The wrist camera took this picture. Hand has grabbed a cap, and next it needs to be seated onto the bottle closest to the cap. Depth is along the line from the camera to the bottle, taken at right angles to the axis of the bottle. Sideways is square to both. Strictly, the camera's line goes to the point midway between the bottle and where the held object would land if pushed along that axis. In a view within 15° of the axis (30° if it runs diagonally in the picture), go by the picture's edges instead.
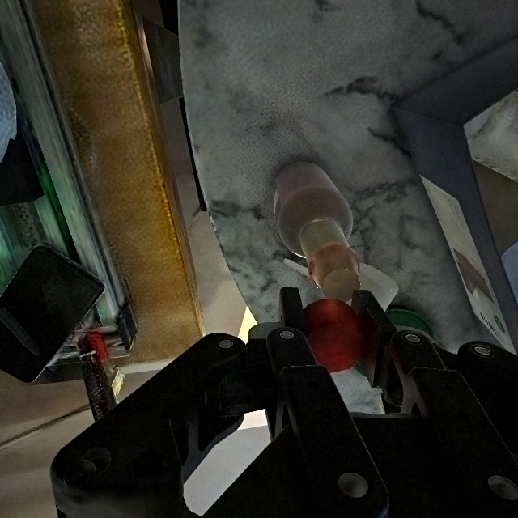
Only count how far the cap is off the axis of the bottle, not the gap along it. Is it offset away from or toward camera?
Toward

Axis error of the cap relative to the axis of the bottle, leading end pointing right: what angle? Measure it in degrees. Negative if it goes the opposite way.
3.0

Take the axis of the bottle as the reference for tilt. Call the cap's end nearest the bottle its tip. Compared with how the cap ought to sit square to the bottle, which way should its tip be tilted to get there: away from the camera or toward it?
Away from the camera

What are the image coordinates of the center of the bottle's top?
(341, 286)

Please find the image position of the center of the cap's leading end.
(326, 323)

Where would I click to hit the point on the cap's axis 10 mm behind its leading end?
(330, 341)

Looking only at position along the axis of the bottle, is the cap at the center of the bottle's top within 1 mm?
No

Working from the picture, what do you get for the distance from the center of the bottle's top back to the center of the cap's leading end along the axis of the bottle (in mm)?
32.4 mm

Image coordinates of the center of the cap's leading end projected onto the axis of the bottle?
(357, 324)

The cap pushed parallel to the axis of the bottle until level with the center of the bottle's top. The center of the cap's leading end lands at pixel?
(315, 285)
